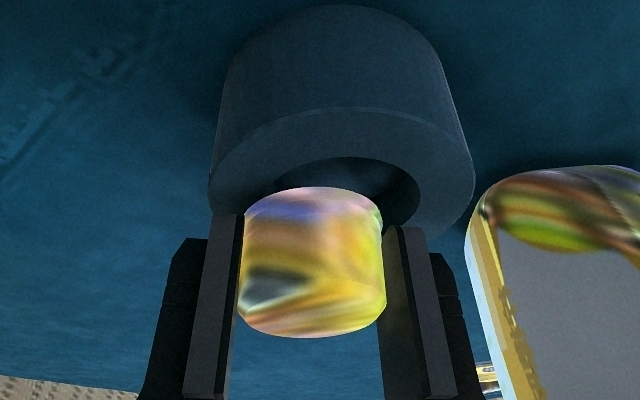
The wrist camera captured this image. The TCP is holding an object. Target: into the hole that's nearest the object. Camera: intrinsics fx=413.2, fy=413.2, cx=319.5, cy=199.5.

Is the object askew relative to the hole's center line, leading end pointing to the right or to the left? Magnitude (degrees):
0°
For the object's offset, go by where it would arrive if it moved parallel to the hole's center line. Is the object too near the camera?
No
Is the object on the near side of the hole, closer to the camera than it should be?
No
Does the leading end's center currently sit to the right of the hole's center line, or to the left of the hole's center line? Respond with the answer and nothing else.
left
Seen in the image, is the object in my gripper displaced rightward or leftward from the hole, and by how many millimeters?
Leftward, 7.6 mm
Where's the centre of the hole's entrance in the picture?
[340, 207]
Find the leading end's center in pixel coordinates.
[311, 225]
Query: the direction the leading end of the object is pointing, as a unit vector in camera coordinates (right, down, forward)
[-0.03, -0.82, 0.57]
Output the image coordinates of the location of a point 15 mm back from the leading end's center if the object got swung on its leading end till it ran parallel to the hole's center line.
[312, 280]
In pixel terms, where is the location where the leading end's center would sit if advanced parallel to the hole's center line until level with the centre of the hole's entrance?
[311, 213]
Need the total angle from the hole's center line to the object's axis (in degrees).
1
